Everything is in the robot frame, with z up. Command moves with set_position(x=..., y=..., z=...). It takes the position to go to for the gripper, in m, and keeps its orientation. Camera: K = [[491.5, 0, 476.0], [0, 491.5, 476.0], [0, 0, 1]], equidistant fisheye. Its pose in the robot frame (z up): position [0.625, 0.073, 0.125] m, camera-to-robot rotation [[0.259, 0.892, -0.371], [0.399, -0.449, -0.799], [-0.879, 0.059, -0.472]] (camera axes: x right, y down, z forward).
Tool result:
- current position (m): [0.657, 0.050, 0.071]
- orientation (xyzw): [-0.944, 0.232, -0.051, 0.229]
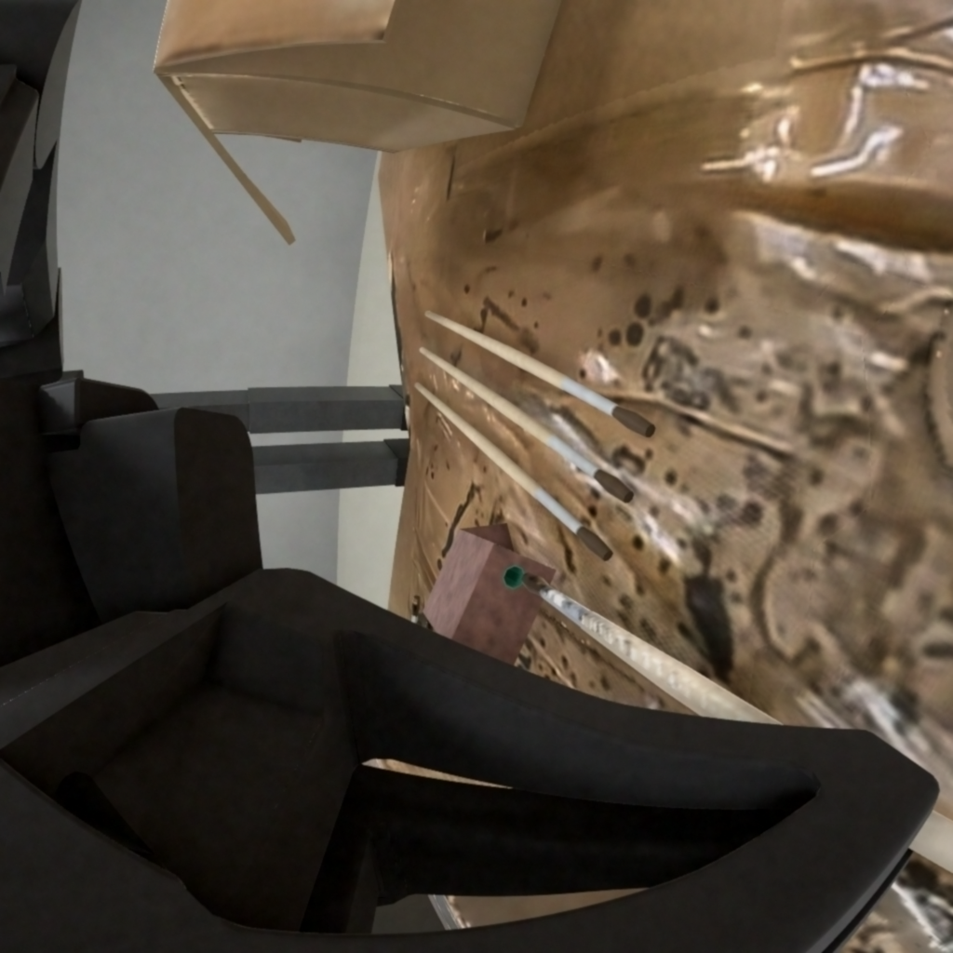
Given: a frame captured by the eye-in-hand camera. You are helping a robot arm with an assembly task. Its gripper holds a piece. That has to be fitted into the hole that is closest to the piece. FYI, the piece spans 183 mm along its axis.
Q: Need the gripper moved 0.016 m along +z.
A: set_position(x=0.657, y=0.050, z=0.087)
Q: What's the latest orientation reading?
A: [-0.944, 0.232, -0.051, 0.229]
